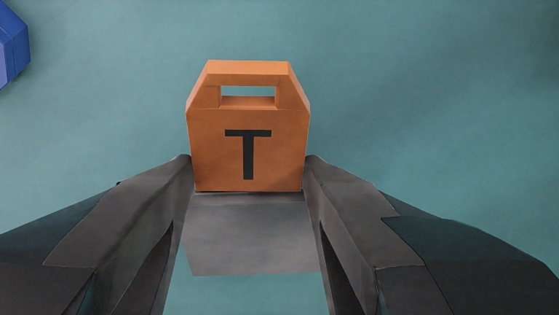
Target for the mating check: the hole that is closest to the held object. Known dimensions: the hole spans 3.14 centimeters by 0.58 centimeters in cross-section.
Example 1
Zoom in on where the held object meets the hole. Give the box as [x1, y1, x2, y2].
[100, 70, 300, 270]
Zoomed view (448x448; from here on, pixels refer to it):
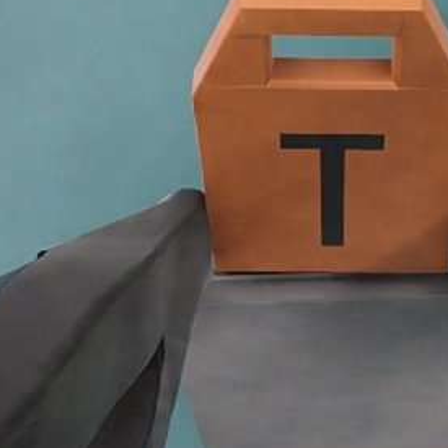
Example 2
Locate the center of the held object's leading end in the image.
(333, 258)
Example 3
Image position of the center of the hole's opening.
(334, 253)
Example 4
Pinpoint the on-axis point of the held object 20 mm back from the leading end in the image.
(332, 164)
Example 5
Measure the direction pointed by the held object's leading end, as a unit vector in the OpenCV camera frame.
[-0.04, 0.59, 0.81]
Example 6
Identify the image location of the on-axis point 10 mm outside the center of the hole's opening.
(328, 208)
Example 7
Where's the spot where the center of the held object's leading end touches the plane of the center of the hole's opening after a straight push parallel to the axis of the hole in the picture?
(334, 268)
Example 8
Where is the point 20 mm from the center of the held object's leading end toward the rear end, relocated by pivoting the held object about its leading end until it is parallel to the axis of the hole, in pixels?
(321, 162)
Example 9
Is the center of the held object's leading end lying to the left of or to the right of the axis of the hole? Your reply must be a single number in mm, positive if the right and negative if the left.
0
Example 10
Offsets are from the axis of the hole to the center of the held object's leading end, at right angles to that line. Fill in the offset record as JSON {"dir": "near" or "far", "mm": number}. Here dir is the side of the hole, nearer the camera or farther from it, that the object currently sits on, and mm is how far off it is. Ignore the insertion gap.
{"dir": "near", "mm": 2}
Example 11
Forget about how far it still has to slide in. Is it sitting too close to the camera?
Yes
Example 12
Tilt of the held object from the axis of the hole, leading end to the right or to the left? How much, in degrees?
4° left
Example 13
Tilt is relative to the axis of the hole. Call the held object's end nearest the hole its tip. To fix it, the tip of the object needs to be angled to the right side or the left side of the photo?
It needs to be angled to the right side.
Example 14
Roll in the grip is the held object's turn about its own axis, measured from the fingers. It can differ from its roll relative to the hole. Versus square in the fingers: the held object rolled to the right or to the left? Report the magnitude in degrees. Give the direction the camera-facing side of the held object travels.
0°
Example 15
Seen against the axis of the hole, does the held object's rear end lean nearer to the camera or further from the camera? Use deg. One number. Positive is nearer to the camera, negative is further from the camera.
+1
